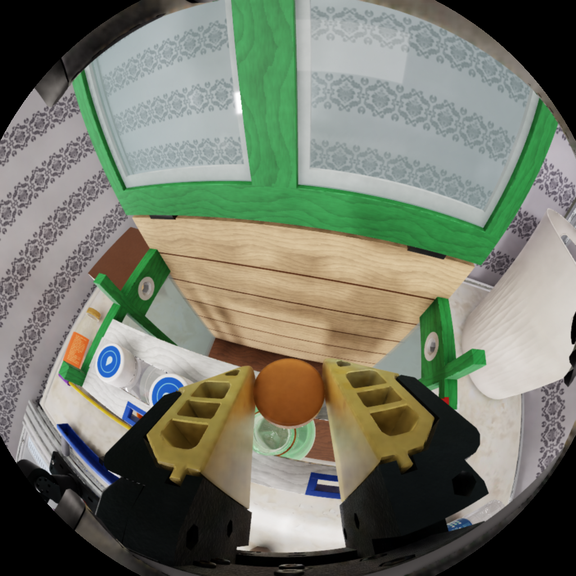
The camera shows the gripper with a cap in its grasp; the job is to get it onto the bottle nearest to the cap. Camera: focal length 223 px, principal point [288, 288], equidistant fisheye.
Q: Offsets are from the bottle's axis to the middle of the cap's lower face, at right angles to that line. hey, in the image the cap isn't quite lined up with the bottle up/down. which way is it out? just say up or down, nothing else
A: up
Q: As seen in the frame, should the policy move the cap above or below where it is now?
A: Below
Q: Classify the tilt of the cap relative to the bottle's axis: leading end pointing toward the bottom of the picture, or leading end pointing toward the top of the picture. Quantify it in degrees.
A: 5° down
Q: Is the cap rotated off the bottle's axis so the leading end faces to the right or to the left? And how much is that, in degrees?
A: 0°
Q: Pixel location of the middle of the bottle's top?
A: [267, 433]
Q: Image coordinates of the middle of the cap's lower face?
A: [289, 396]
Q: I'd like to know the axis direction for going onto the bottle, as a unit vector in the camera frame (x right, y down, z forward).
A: [0.03, 0.58, 0.82]
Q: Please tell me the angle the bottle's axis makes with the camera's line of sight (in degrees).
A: 7
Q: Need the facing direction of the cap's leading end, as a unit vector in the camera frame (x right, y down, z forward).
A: [0.03, 0.64, 0.77]
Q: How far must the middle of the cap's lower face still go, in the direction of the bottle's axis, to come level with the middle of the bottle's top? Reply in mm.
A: Can't tell exactly from nearly end-on: probably 17 to 30 mm. A look from the side would settle it.
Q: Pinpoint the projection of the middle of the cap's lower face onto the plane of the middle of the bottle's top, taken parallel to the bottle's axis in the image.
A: [290, 401]
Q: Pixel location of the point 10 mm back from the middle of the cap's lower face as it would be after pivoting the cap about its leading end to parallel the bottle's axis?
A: [288, 393]
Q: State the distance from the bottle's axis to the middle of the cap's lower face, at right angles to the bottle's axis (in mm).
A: 21.7
